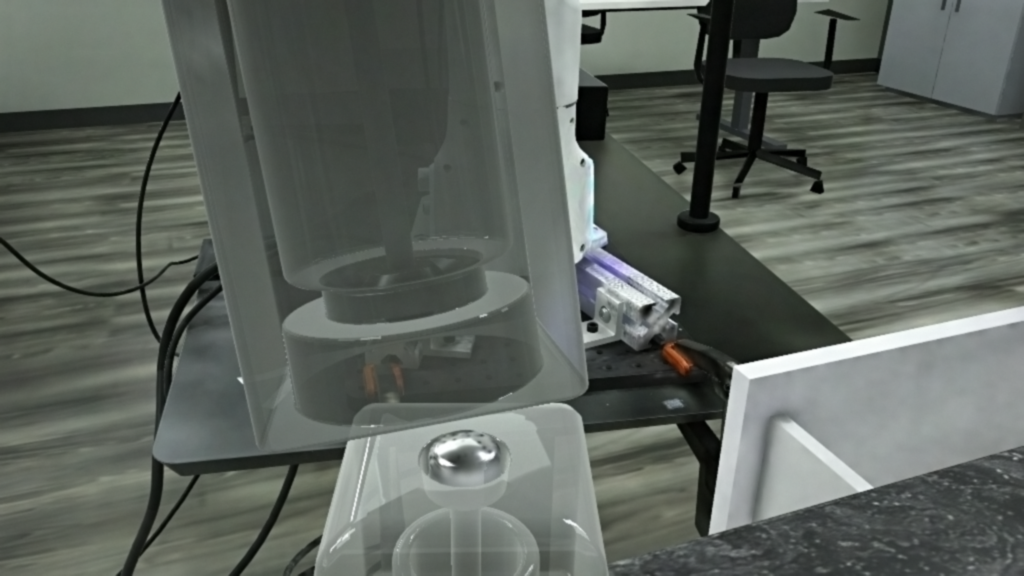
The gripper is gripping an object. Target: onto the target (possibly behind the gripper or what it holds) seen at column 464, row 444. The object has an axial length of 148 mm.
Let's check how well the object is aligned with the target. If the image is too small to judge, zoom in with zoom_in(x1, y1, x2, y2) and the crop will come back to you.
zoom_in(210, 40, 720, 550)
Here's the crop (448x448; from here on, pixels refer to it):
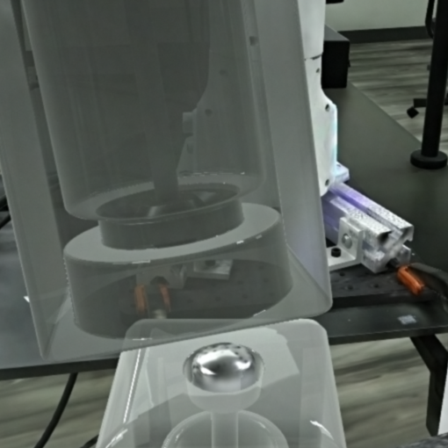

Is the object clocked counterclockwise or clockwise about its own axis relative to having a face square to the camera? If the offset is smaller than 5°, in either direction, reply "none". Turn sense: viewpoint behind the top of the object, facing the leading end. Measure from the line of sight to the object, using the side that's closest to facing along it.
none

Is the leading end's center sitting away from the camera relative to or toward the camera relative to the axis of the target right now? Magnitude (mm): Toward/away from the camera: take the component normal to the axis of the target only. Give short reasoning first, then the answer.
Leading end at (184, 294), target at (223, 354)
Gap along the axis ≈ 15.8 mm
Pushed straight on, it lands at (186, 363)
Its miss has a component of 7.3 px toward the camera
Scale that way ≈ 3.02 px/mm
Offset = 7.3 / 3.02 = 2.4 mm
Answer: 2.4 mm toward

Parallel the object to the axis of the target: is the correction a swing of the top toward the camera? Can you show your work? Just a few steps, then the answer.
If it were straight, the object would be seen about 59° from end-on
It's seen about 72° from end-on
Its top leans 72 - 59 = 13° away from the camera, so its leading end points toward the camera
Answer: yes

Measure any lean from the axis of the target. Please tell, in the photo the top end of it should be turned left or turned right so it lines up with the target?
right

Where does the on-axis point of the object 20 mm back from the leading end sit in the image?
(167, 190)

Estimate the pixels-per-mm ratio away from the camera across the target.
3.0

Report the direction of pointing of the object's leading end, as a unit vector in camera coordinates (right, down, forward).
[0.13, 0.96, 0.23]
